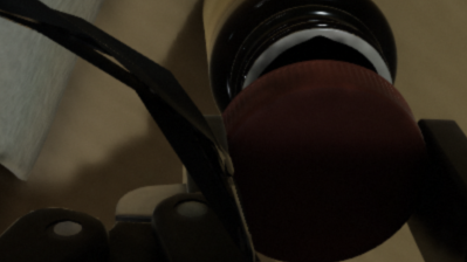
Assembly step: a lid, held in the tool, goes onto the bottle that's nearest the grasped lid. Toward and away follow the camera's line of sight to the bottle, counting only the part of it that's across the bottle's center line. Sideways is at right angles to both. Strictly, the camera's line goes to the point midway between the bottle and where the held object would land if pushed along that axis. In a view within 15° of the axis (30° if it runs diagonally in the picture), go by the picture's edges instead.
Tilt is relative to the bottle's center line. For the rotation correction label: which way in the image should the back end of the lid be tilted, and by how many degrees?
Right, 2°

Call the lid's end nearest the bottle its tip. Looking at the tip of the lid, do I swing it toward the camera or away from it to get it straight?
Away

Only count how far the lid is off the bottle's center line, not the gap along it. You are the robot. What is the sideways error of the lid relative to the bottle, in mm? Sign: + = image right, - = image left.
-4.5 mm

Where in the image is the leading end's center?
[312, 153]

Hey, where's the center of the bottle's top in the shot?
[316, 103]

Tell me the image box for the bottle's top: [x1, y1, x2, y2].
[239, 30, 392, 172]

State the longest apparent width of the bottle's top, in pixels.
156 px

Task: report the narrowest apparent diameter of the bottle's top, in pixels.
141 px

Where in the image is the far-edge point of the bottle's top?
[340, 167]

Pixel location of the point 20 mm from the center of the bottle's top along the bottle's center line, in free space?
[330, 137]

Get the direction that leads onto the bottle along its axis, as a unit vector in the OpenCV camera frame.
[0.03, -0.46, 0.89]

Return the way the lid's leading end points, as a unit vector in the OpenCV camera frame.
[0.03, -0.56, 0.83]

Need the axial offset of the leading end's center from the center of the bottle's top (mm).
28.1 mm

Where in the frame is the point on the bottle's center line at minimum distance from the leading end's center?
[336, 153]

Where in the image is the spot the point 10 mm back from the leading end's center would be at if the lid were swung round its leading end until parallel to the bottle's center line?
[319, 175]

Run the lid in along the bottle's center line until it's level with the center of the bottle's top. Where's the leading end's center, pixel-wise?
[294, 104]

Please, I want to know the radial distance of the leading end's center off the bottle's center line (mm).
4.9 mm
